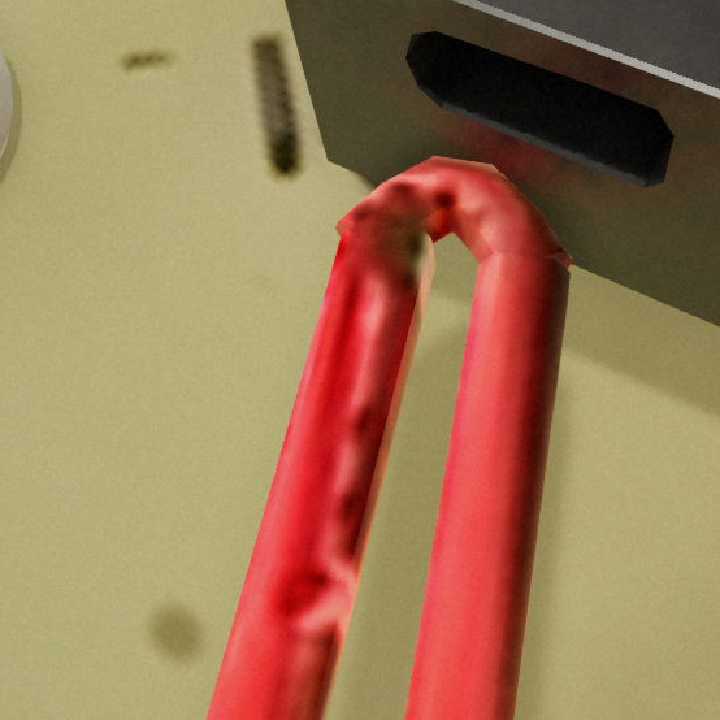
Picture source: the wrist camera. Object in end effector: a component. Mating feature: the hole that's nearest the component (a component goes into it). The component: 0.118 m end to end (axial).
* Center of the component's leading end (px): (465, 165)
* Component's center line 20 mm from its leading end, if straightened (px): (359, 336)
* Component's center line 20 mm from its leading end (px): (425, 360)
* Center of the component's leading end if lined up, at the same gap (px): (527, 114)
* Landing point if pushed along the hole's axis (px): (470, 157)
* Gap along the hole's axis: 1.0 mm
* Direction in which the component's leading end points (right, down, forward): [0.19, -0.92, 0.36]
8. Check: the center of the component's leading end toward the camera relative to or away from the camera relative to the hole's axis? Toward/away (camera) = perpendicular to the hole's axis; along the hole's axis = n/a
Away
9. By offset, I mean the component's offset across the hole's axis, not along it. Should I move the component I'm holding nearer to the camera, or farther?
I should move it nearer.
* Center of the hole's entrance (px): (532, 105)
